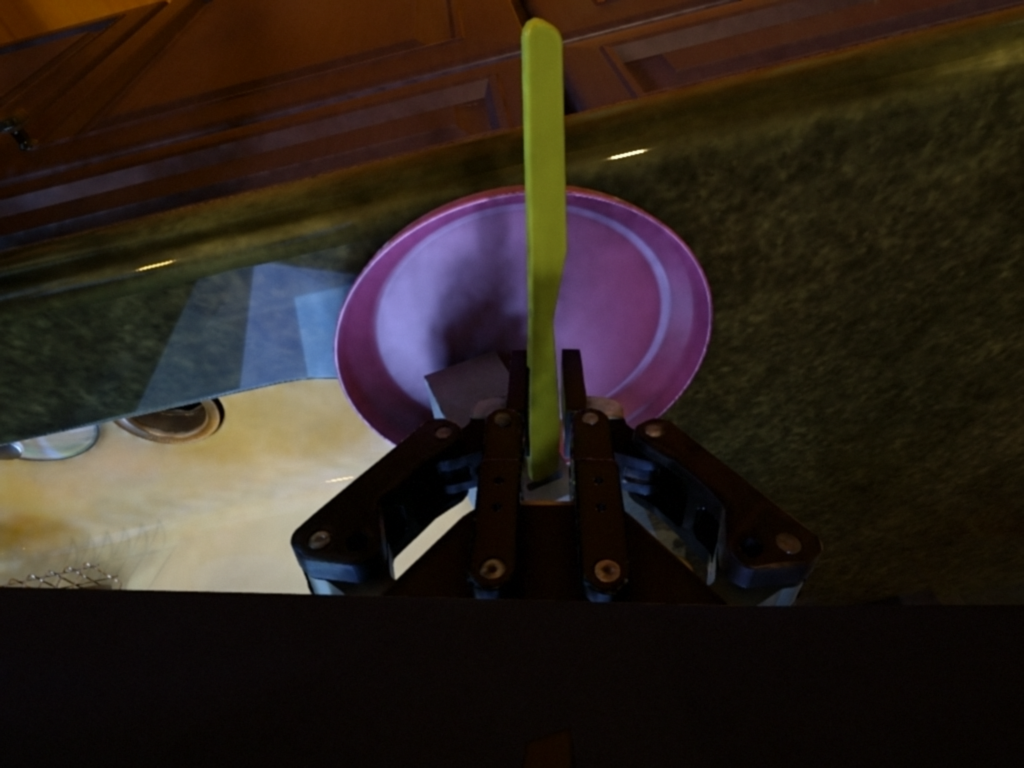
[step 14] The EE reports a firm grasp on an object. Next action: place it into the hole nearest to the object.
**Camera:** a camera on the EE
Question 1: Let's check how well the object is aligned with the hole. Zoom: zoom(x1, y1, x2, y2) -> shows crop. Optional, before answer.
zoom(460, 370, 620, 530)
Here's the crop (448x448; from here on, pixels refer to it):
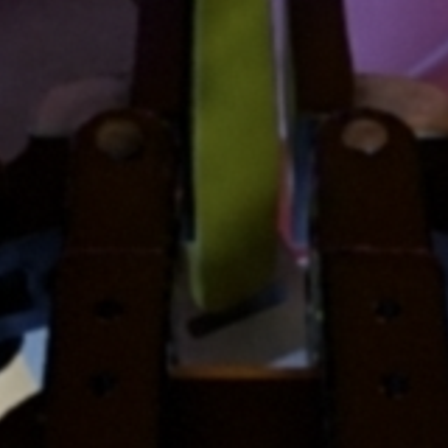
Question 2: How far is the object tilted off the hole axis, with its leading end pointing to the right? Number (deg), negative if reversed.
-1
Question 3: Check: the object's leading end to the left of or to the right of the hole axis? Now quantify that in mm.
0.2 mm left
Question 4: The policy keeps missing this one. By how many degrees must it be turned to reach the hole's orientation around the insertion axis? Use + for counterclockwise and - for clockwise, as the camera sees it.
-8°
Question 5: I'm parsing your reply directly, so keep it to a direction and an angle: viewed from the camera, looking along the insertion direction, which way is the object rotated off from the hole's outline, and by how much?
counterclockwise 8°
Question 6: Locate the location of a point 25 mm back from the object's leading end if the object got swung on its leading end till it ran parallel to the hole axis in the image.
[231, 199]
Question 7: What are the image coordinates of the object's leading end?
[235, 298]
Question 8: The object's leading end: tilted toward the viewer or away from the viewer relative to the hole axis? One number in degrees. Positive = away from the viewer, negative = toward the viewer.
-7
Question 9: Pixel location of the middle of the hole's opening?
[237, 310]
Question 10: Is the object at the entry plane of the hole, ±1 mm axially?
yes
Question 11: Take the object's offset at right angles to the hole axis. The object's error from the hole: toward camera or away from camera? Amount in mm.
Away from camera, 1.7 mm.
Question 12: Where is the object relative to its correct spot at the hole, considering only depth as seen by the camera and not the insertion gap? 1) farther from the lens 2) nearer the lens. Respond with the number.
1
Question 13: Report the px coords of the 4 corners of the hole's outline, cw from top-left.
[182, 322], [279, 281], [291, 299], [193, 341]
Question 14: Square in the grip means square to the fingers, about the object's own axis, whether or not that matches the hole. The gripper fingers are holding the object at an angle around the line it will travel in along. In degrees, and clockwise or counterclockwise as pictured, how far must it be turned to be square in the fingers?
34 degrees, clockwise
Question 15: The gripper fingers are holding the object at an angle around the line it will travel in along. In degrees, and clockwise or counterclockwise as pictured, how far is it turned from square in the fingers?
34 degrees, counterclockwise
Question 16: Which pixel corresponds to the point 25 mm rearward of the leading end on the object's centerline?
[233, 183]
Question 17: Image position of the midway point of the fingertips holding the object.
[238, 3]
